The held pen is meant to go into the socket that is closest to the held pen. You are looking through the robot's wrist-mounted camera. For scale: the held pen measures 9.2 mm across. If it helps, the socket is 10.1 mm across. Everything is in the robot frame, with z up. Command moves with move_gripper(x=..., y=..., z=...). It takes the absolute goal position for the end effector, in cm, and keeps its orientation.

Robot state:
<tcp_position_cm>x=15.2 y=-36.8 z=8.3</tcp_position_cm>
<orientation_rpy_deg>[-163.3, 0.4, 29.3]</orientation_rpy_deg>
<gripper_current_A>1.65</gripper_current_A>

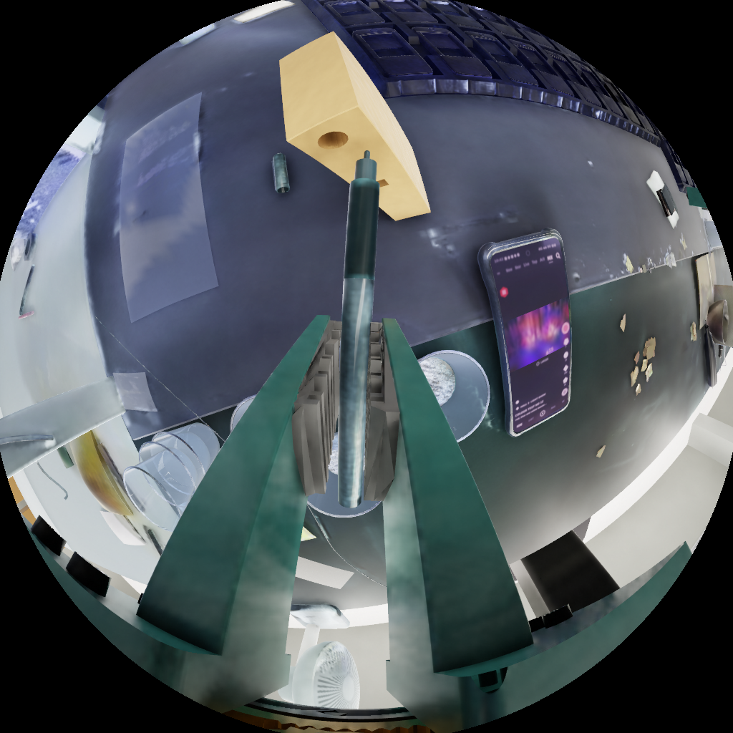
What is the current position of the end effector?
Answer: x=15.2 y=-36.8 z=8.3
